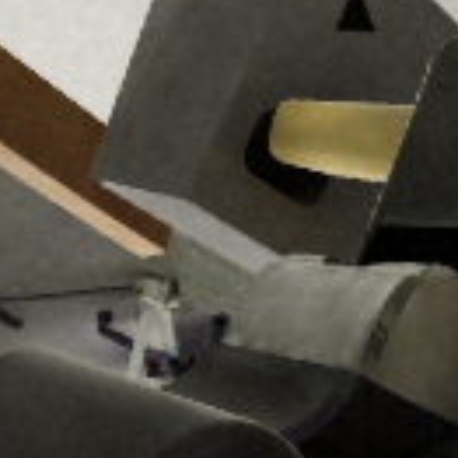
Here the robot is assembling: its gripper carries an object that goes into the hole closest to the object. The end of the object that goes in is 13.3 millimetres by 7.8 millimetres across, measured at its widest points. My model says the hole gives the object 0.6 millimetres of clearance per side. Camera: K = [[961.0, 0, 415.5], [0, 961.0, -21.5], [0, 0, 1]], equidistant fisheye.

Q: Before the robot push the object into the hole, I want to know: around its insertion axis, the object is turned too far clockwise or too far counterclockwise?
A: Too far counterclockwise

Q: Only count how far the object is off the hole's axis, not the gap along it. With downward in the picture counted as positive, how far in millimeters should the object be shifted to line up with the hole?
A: +3 mm

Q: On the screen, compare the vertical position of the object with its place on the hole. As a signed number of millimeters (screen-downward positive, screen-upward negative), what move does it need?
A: +3 mm
